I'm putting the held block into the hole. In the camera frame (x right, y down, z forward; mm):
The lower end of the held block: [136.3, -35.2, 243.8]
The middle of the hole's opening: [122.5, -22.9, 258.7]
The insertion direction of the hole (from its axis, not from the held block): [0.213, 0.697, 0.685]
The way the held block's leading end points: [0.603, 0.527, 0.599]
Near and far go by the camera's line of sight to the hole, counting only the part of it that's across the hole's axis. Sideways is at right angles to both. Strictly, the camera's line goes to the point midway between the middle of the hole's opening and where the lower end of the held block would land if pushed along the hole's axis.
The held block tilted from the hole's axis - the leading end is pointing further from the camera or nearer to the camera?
Further
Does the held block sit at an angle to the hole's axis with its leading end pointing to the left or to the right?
Right
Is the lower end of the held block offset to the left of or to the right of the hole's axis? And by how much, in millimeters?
16.8 mm right
